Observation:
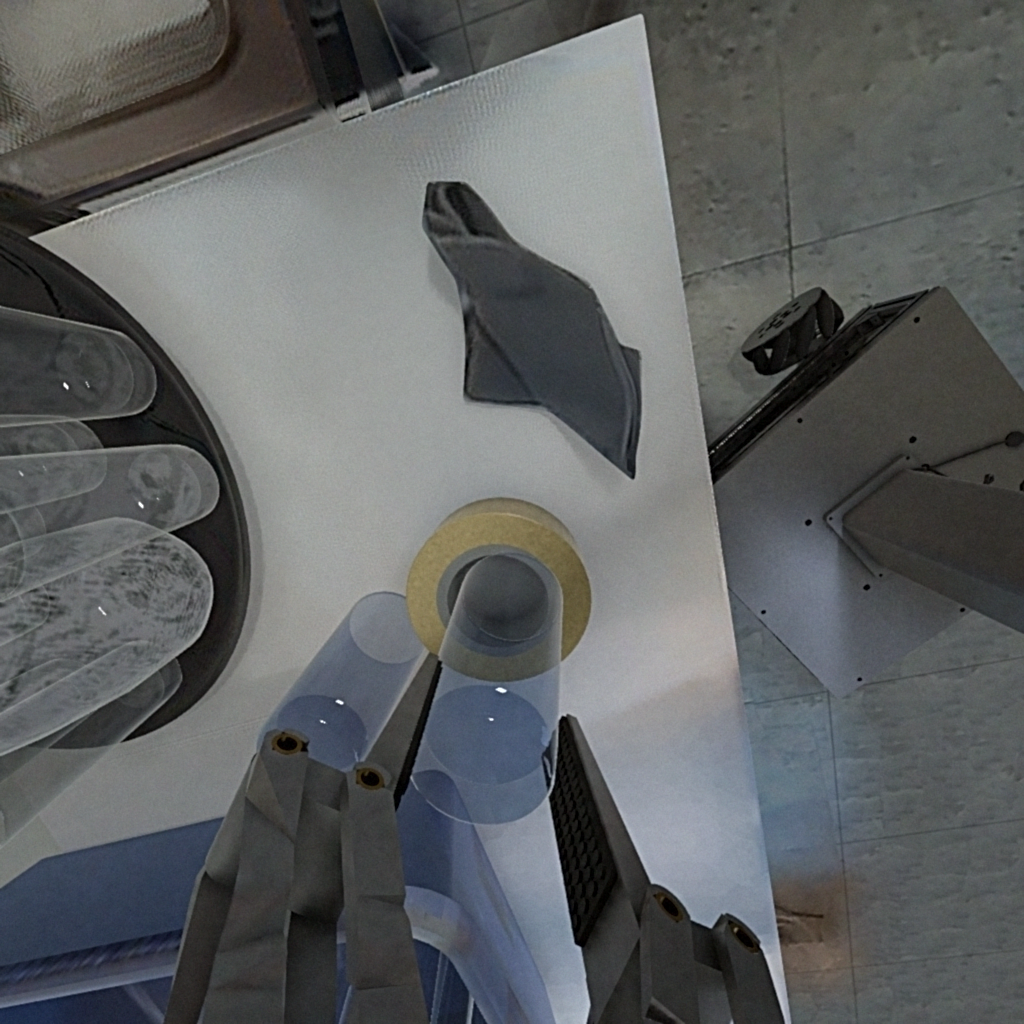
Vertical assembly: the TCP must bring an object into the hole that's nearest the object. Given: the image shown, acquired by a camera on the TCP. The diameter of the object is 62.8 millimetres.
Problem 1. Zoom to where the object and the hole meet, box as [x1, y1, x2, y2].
[320, 400, 730, 810]
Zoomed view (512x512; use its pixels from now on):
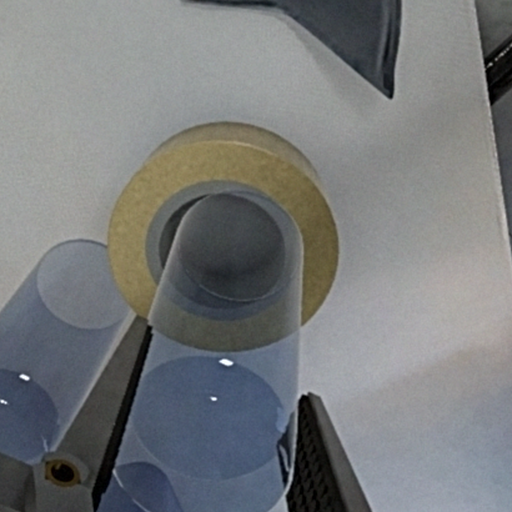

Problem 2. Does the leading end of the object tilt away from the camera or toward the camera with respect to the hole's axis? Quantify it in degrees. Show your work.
Leading end at (239, 247)
50 mm back along its center line: (227, 309)
If it were straight, that would be at (232, 303)
The difference has a component of 7.0 px away from the camera
At about 2.18 px/mm, that's 7.0 / 2.18 = 3.2 mm
Its back end leans asin(3.2 / 50) = 4° that way, so its leading end points toward the camera
Answer: Toward, 4 degrees

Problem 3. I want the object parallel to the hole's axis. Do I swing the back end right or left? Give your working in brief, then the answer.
Leading end at (239, 247)
50 mm back along its center line: (227, 309)
If it were straight, that would be at (232, 303)
The difference has a component of 4.1 px left
At about 2.48 px/mm, that's 4.1 / 2.48 = 1.7 mm
Its back end leans asin(1.7 / 50) = 2° that way, so its leading end points right
Answer: Right

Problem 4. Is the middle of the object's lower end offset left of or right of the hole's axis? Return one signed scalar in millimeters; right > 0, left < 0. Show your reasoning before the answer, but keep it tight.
Leading end at (239, 247), hole at (221, 253)
Gap along the axis ≈ 3.8 mm
Pushed straight in, it lands at (239, 243)
Its miss has a component of 16.2 px right
Scale that way ≈ 1.99 px/mm
Offset = 16.2 / 1.99 = 8.1 mm
Answer: 8.1

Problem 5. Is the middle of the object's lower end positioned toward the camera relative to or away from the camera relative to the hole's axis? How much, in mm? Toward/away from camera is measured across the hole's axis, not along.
Toward, 6.6 mm

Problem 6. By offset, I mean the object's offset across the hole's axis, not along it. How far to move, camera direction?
6.6 mm away from the camera.
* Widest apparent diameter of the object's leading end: 126 px
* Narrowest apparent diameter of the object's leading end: 110 px
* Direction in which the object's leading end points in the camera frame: [0.09, -0.32, 0.94]
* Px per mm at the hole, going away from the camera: 1.8
